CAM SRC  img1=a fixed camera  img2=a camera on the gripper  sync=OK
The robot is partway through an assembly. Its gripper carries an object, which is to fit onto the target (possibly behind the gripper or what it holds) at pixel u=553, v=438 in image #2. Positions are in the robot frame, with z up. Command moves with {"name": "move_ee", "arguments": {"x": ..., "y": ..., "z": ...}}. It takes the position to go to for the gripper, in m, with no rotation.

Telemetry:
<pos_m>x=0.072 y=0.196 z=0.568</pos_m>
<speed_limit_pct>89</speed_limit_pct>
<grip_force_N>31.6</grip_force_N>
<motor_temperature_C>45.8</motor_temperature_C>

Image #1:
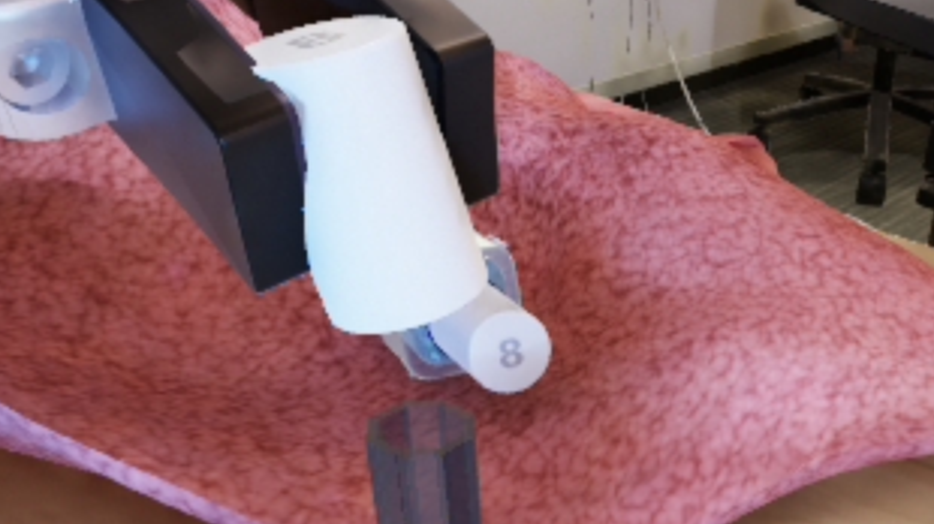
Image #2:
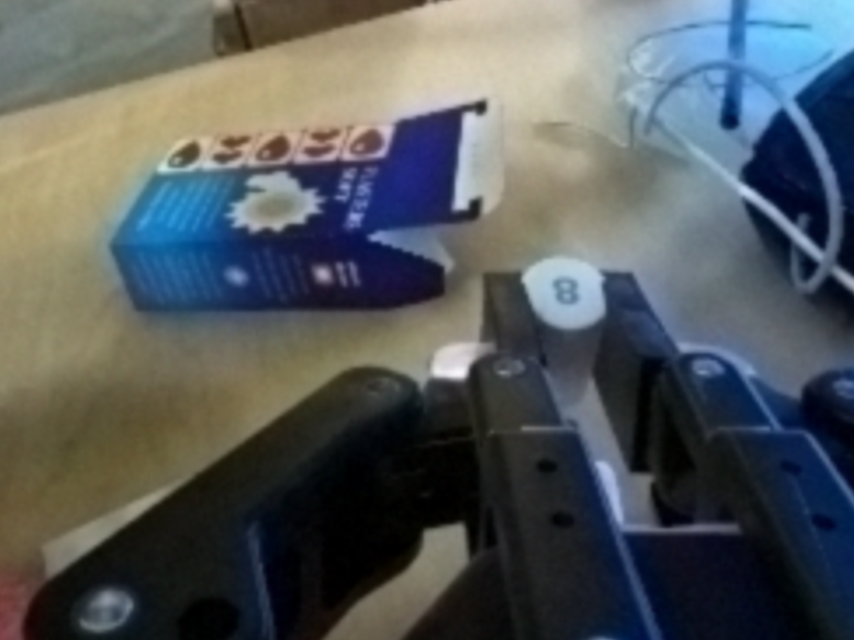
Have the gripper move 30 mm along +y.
{"name": "move_ee", "arguments": {"x": 0.072, "y": 0.226, "z": 0.568}}
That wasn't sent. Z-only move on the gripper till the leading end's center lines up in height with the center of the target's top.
{"name": "move_ee", "arguments": {"x": 0.072, "y": 0.196, "z": 0.549}}
